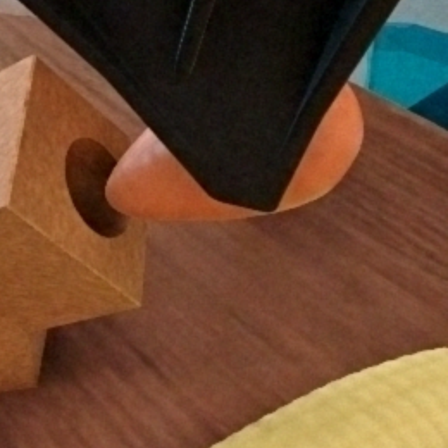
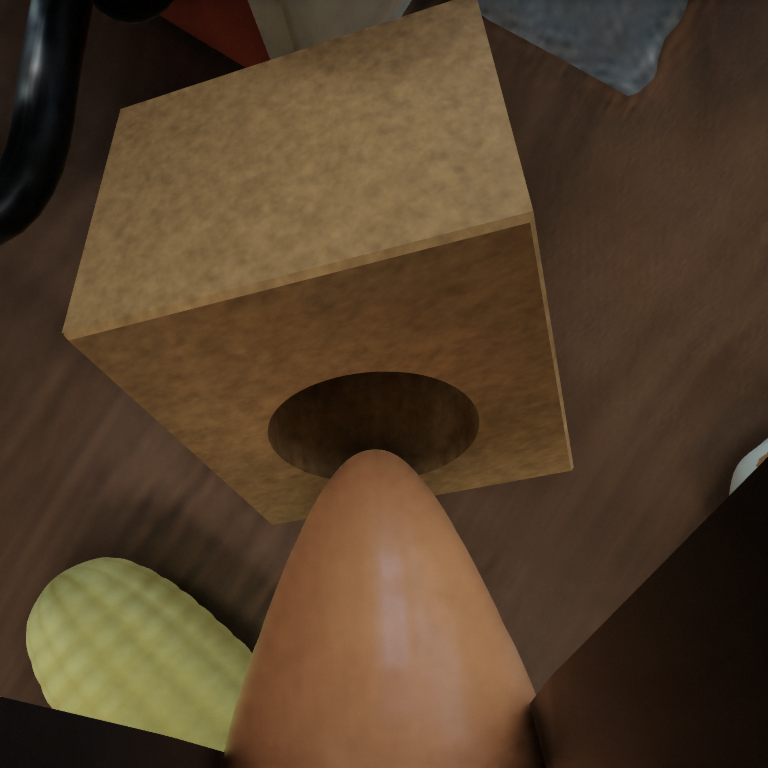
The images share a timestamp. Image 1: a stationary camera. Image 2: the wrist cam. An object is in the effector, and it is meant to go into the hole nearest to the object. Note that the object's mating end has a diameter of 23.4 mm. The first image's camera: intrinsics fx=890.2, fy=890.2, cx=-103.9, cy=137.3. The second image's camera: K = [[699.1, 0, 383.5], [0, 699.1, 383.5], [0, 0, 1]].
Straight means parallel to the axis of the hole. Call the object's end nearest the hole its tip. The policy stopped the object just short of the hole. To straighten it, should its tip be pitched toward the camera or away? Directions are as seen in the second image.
Its tip should be pitched toward the camera.
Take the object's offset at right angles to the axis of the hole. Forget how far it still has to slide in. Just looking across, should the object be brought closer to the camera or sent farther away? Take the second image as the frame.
closer
